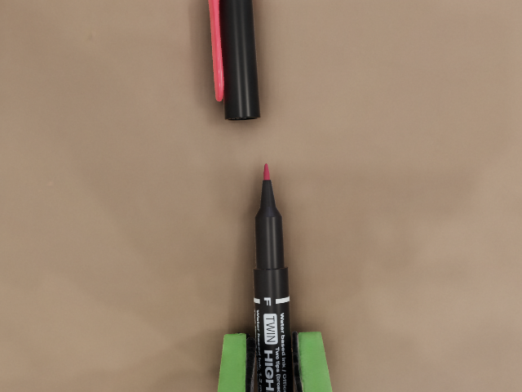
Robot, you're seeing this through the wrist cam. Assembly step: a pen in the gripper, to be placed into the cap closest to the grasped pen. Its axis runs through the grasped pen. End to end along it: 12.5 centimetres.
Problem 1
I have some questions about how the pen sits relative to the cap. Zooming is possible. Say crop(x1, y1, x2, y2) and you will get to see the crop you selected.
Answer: crop(190, 30, 390, 230)
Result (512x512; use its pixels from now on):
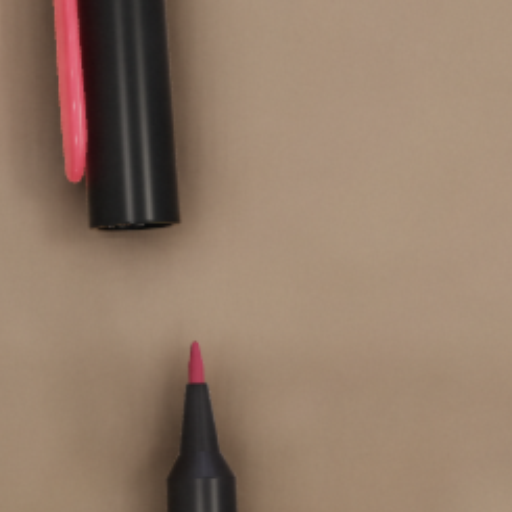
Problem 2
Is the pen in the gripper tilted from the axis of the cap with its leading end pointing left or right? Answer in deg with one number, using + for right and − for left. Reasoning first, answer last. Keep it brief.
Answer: Leading end at [195, 340]
10 mm back along its center line: [198, 424]
If it were straight, that would be at [200, 424]
The difference has a component of 1.7 px left
At about 8.41 px/mm, that's 1.7 / 8.41 = 0.2 mm
Its back end leans asin(0.2 / 10) = 1° that way, so its leading end points right
Answer: 1
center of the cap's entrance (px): [134, 227]
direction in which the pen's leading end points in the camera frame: [-0.04, -1.00, 0.03]
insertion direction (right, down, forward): [-0.06, -1.00, -0.07]
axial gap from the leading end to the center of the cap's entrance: 13.6 mm
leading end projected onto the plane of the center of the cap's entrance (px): [188, 225]
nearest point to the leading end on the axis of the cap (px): [142, 344]
